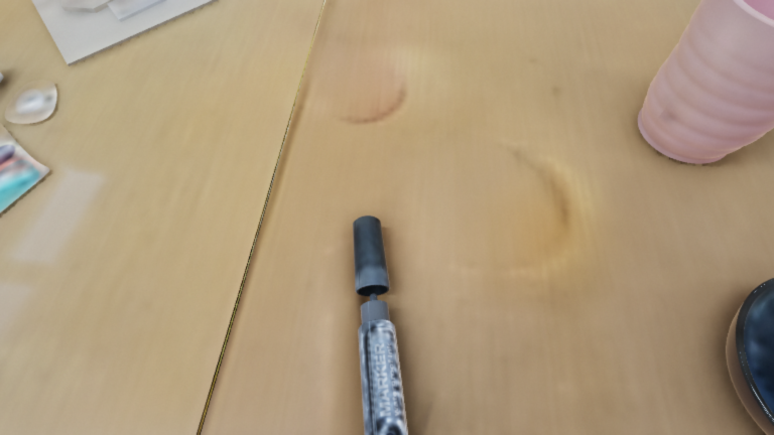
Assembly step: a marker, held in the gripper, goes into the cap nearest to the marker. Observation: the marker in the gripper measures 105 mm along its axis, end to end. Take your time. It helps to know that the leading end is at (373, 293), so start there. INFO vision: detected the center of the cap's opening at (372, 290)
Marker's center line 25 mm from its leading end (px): (377, 338)
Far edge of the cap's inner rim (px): (373, 295)
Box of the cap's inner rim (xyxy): [358, 285, 387, 295]
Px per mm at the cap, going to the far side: 0.6
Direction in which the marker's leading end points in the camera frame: [-0.10, -0.80, 0.59]
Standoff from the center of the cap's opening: 0.19 cm
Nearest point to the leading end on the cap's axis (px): (373, 294)
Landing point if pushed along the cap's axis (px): (372, 290)
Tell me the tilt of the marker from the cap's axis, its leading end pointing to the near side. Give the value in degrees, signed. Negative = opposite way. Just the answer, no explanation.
-6
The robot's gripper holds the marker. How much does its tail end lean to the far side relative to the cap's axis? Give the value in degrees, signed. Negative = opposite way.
-6
